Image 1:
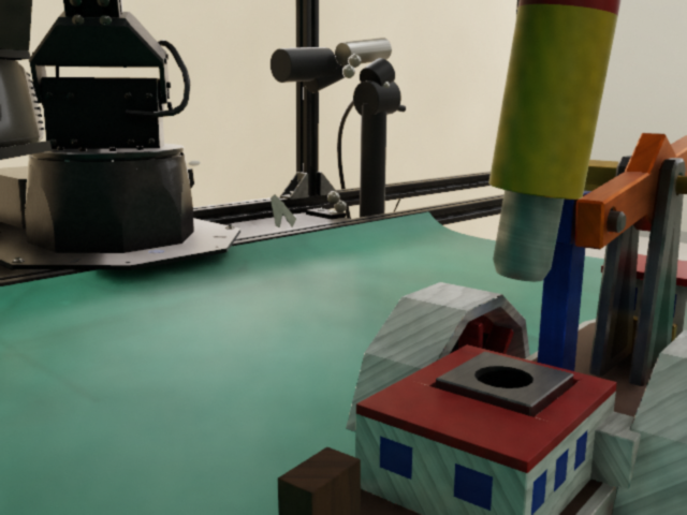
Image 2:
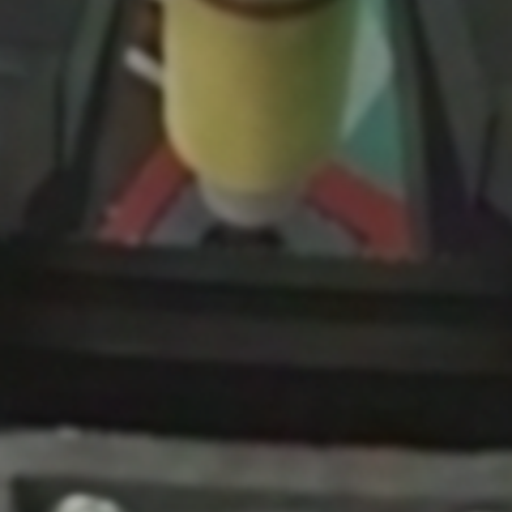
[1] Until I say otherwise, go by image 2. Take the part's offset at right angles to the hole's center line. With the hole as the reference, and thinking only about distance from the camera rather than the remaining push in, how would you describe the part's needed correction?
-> Closer to the camera

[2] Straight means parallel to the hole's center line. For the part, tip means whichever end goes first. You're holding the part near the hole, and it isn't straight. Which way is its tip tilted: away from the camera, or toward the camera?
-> toward

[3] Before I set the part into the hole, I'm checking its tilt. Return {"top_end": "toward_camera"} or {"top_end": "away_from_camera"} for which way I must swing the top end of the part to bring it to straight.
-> {"top_end": "toward_camera"}

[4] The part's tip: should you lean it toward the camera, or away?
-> away
